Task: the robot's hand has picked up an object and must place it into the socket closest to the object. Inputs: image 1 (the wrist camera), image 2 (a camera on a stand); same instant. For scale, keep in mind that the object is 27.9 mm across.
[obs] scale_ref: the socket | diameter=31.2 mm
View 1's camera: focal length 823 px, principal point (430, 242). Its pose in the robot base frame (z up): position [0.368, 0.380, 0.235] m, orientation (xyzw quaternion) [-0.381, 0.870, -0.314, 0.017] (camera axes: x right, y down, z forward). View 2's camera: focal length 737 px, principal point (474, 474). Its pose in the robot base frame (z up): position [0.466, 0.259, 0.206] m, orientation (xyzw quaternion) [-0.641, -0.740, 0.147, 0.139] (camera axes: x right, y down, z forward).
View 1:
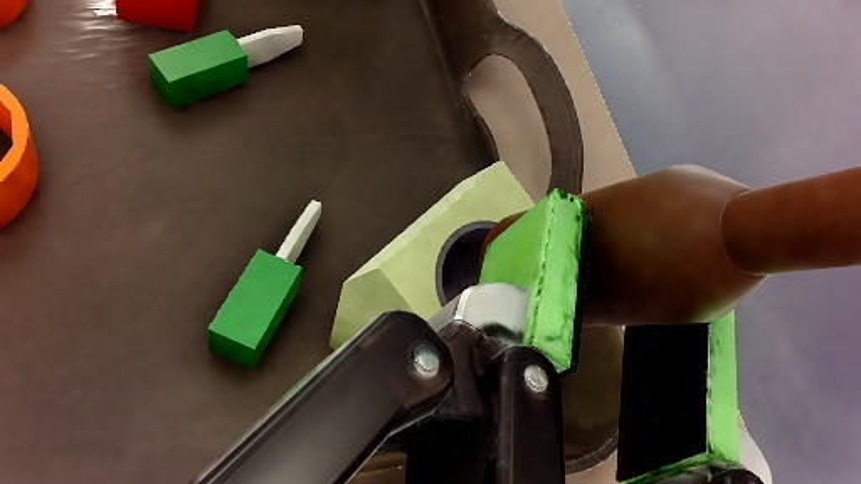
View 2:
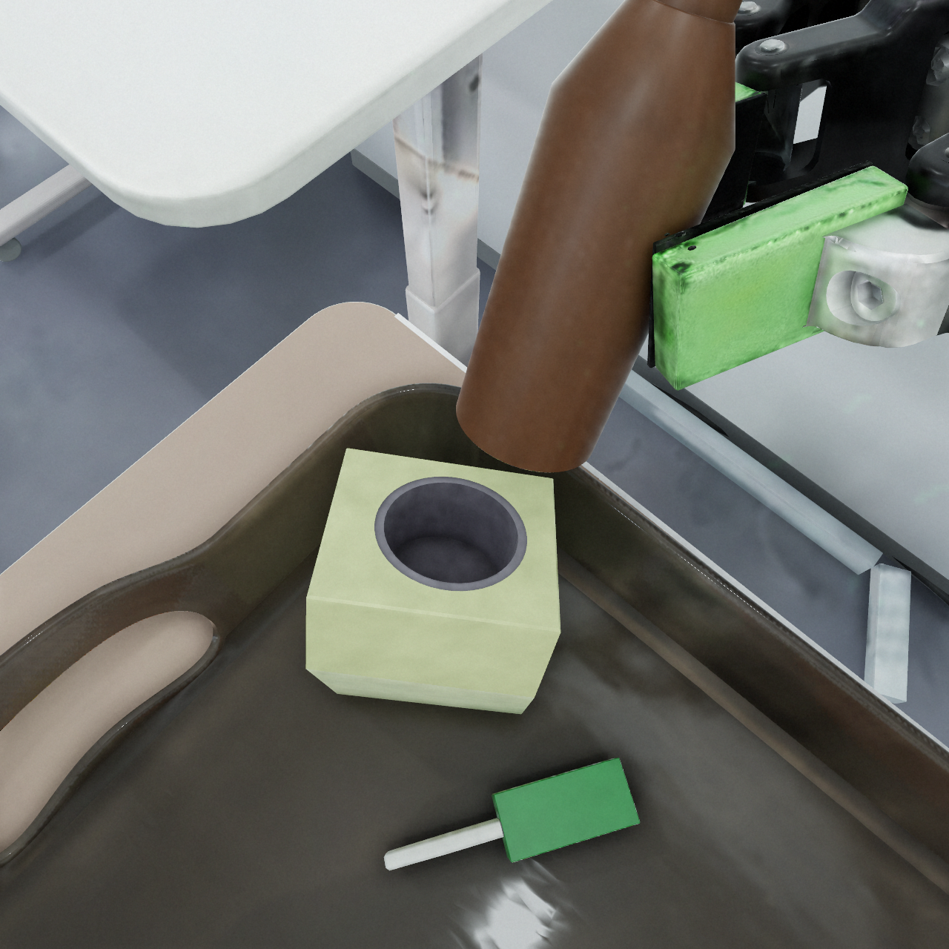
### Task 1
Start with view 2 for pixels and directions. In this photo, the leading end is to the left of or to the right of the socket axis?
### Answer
right

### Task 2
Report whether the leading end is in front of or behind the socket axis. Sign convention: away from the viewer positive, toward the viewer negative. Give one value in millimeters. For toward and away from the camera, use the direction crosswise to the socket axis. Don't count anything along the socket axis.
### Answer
-2.9

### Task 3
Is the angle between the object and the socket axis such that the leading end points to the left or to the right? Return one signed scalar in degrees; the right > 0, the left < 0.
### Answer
-5

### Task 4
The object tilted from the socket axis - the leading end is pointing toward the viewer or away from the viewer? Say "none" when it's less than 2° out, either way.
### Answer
toward
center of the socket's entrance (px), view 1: (490, 281)
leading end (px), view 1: (530, 269)
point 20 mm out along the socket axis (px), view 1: (528, 269)
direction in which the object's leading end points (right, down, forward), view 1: [-0.38, 0.11, 0.92]
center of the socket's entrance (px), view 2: (451, 529)
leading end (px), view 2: (525, 424)
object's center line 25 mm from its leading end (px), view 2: (567, 313)
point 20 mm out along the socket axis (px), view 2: (464, 466)
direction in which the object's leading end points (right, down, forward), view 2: [-0.25, 0.73, 0.64]
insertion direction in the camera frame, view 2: [-0.16, 0.72, 0.67]
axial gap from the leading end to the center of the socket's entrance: 36.8 mm
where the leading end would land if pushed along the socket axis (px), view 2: (492, 548)
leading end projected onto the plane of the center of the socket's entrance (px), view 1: (459, 291)

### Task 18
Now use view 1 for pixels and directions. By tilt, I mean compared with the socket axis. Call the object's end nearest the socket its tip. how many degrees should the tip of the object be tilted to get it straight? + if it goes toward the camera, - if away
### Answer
+4°

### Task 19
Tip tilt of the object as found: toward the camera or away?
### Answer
As found, the tip is tilted 4° away from the camera.
